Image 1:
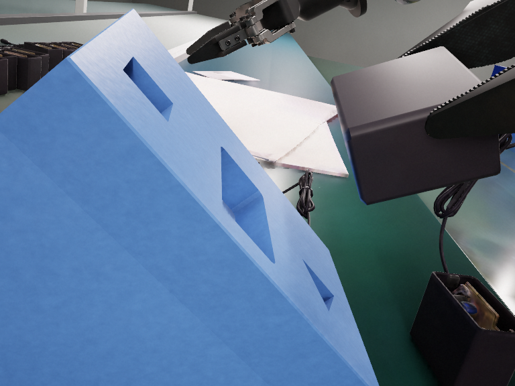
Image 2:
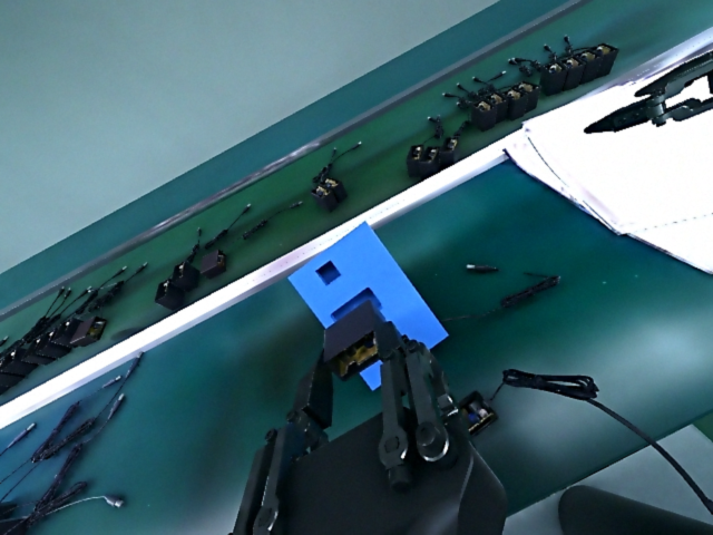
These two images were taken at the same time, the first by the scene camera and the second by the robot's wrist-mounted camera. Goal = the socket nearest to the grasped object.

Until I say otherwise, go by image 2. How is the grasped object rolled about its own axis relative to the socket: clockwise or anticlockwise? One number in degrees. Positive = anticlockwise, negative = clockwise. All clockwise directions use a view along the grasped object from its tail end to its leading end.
+1
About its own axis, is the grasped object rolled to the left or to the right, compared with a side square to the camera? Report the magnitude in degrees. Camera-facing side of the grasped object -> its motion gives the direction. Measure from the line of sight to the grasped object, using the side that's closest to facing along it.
left, 28 degrees
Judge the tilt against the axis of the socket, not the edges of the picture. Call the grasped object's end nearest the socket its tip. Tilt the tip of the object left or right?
Right
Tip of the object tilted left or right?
Left
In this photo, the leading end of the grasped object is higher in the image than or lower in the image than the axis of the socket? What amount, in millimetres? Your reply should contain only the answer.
lower, 2 mm
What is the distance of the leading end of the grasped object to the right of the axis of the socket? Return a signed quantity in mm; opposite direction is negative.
-2
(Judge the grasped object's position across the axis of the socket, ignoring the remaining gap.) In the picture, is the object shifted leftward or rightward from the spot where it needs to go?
It's shifted leftward.
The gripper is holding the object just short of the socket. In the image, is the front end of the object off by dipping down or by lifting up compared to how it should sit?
up
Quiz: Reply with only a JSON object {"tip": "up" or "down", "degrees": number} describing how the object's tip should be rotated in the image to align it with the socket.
{"tip": "down", "degrees": 20}
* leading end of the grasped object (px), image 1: (343, 136)
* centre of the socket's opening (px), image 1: (245, 199)
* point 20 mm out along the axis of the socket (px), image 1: (292, 167)
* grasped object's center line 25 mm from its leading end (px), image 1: (421, 116)
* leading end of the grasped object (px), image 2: (354, 323)
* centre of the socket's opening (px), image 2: (356, 311)
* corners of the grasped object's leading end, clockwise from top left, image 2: (323, 329), (369, 297), (385, 317), (341, 347)
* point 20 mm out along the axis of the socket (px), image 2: (357, 315)
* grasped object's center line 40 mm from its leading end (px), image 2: (360, 356)
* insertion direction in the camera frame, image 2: [-0.02, -0.04, 1.00]
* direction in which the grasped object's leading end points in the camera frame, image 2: [-0.11, -0.37, 0.92]
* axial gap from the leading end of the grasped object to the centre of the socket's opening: 40 mm
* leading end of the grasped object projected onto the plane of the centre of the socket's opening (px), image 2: (354, 313)
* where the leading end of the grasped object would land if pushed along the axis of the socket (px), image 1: (246, 203)
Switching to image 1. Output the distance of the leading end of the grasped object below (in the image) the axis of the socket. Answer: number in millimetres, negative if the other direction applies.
+1
